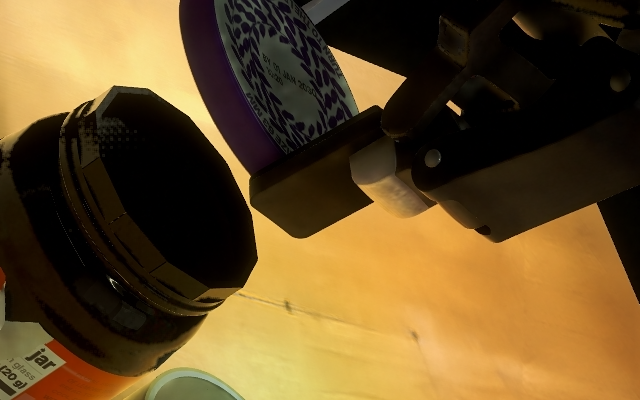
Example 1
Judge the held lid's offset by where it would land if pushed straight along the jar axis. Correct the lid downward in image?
Yes

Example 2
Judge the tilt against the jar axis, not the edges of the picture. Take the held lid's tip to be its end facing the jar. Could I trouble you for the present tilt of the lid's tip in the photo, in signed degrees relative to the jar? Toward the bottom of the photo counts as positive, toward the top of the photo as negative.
-5°

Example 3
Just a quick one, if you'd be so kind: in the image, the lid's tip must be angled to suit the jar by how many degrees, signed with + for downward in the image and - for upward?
+5°

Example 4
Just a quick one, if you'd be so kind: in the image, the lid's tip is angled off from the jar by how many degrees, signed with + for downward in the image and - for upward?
-5°

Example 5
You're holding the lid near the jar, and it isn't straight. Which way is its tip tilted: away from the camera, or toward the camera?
toward

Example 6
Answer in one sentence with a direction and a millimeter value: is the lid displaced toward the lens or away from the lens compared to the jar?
It is displaced 7.4 mm toward the lens.

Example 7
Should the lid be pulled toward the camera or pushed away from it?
pushed

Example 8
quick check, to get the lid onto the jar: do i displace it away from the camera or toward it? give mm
away from the camera, 7.4 mm
